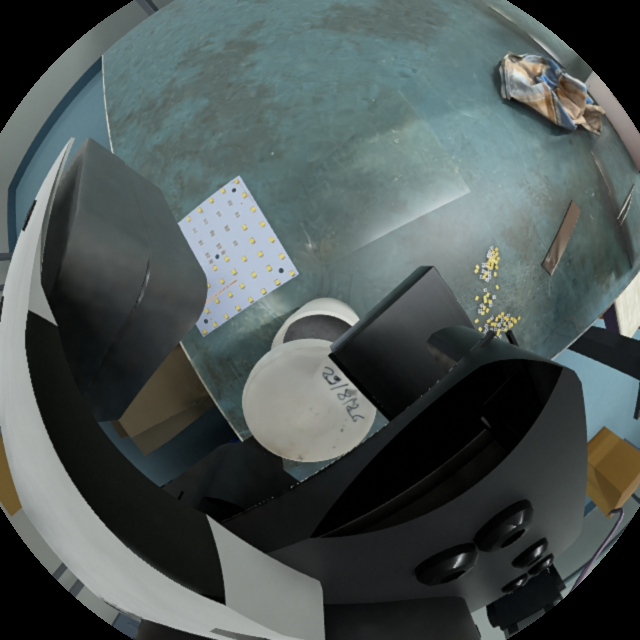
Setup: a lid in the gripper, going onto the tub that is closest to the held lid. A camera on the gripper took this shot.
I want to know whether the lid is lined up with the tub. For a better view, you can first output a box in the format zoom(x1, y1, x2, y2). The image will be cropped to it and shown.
zoom(180, 200, 440, 460)
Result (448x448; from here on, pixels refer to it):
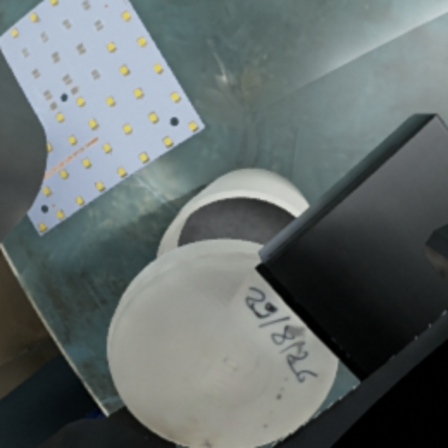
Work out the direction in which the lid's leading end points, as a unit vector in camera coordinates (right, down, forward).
[-0.07, -0.23, 0.97]
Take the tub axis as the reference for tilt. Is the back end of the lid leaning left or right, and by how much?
Right, 9°
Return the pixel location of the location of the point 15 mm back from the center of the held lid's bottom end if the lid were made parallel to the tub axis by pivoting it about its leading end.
(216, 367)
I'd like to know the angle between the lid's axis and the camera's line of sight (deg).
31 degrees
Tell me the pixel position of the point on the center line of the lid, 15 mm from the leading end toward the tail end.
(225, 370)
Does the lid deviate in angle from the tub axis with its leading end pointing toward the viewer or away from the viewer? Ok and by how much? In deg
Toward, 2 degrees
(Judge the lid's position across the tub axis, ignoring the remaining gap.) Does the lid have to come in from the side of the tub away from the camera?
Yes
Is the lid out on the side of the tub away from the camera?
Yes
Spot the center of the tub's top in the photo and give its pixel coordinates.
(241, 278)
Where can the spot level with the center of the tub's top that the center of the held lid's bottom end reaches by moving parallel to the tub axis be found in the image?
(227, 324)
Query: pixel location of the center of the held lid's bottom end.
(223, 341)
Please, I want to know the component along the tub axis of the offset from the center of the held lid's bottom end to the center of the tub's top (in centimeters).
1.2 cm
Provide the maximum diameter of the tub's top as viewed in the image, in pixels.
175 px
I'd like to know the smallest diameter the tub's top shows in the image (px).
164 px
